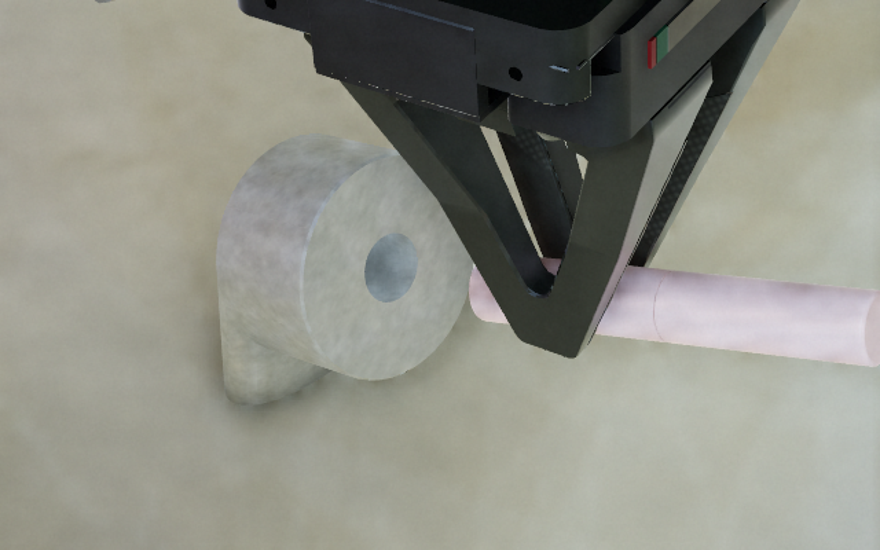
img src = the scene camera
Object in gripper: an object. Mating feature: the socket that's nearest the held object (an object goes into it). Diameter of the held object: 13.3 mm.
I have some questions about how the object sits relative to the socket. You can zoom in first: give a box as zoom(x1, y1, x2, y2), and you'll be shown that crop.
zoom(240, 60, 720, 540)
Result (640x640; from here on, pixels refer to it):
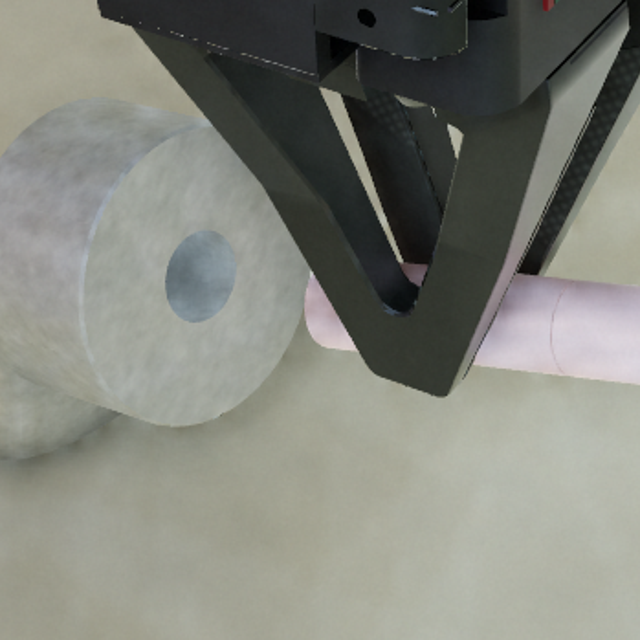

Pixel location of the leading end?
x=329, y=301

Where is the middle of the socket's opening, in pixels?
x=201, y=276

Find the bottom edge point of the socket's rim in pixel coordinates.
x=188, y=321

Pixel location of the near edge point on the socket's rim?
x=167, y=267

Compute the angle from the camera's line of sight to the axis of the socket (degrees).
43.0 deg

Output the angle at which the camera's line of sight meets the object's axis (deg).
54.8 deg

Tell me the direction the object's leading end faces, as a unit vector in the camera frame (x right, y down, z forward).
[-0.80, -0.08, 0.59]

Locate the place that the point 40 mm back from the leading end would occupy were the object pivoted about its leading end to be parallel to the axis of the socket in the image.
x=531, y=356

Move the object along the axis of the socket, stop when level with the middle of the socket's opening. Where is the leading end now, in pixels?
x=241, y=277

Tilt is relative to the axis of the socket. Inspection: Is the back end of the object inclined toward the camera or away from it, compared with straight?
The back end is inclined 9.0° away from the camera.

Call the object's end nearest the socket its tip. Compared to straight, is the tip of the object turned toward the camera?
Yes

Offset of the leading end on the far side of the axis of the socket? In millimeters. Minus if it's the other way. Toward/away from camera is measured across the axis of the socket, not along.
8.0

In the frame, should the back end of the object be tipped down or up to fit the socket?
down

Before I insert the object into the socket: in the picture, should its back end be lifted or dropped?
Dropped
